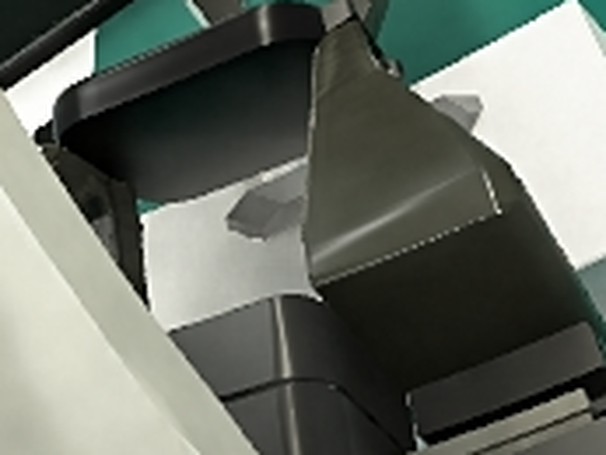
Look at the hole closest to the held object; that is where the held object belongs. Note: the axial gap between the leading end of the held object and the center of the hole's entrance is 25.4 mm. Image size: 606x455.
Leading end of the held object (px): [271, 152]
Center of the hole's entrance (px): [349, 171]
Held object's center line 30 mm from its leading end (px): [187, 85]
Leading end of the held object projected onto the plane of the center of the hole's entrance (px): [341, 181]
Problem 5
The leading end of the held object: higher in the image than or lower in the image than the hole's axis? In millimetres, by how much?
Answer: Lower, 2 mm
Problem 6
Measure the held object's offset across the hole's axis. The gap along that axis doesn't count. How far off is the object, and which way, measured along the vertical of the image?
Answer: 2 mm toward the bottom
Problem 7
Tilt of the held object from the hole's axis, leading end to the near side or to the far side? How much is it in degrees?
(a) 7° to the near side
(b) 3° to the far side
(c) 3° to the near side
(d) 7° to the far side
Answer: b
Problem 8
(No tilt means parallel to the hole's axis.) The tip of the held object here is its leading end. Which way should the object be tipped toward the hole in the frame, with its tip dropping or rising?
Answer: rising
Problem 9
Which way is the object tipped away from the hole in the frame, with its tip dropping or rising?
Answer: dropping
